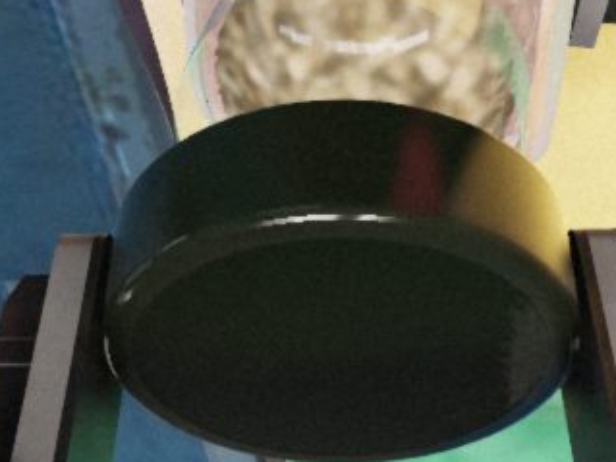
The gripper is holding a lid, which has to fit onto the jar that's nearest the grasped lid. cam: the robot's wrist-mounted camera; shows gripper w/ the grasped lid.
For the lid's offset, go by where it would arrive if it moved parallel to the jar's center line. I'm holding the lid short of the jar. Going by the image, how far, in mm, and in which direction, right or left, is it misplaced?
3.8 mm, right
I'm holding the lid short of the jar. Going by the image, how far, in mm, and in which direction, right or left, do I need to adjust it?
3.8 mm, left
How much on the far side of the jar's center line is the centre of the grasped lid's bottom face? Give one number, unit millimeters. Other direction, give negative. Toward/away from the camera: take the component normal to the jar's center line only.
-3.1
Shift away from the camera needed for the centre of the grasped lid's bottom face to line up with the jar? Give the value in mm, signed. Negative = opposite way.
3.1
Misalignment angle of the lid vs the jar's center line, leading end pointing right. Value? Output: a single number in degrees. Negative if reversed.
-12
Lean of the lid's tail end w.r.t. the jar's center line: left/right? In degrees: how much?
Right, 12°
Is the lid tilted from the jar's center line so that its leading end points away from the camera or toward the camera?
Toward
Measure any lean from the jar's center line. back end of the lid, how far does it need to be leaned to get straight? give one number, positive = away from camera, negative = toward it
-9°
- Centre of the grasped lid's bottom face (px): (338, 256)
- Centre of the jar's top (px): (353, 111)
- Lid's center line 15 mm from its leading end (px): (338, 343)
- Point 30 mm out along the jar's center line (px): (322, 219)
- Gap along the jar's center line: 40.6 mm
